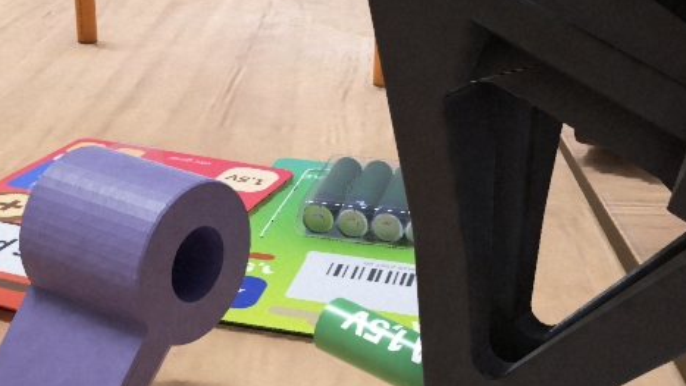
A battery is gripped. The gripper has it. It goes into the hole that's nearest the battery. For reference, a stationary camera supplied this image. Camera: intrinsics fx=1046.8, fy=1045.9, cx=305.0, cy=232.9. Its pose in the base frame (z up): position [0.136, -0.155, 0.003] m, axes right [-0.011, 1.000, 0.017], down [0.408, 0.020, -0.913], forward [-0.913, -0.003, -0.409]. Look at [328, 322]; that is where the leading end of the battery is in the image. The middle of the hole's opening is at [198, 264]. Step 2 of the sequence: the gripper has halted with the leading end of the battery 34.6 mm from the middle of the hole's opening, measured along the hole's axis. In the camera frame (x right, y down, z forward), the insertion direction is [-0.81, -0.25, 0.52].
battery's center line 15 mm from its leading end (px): [400, 356]
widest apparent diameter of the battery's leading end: 58 px
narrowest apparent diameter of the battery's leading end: 24 px
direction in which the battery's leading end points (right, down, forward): [-0.81, -0.35, 0.47]
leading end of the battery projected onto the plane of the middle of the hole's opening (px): [182, 270]
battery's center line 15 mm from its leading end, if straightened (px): [400, 348]
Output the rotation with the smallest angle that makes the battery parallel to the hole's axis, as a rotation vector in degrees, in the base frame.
[5, -4, 0]
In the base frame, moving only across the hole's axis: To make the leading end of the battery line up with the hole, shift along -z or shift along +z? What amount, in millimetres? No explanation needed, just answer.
-z, 0.4 mm
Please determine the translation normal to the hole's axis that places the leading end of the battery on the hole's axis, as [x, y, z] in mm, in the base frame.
[-3.8, 2.6, -0.4]
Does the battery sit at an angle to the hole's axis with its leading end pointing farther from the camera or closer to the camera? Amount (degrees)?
closer, 4°
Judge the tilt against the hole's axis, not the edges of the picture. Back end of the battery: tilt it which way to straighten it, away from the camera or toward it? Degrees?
Toward the camera, 4°
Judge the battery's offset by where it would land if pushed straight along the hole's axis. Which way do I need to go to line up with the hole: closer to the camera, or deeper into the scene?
Deeper into the scene.
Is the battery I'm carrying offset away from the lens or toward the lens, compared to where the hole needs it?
It's offset toward the lens.
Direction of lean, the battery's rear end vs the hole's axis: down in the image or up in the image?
down
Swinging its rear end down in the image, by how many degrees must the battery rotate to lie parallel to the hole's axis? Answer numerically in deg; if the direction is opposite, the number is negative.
-5
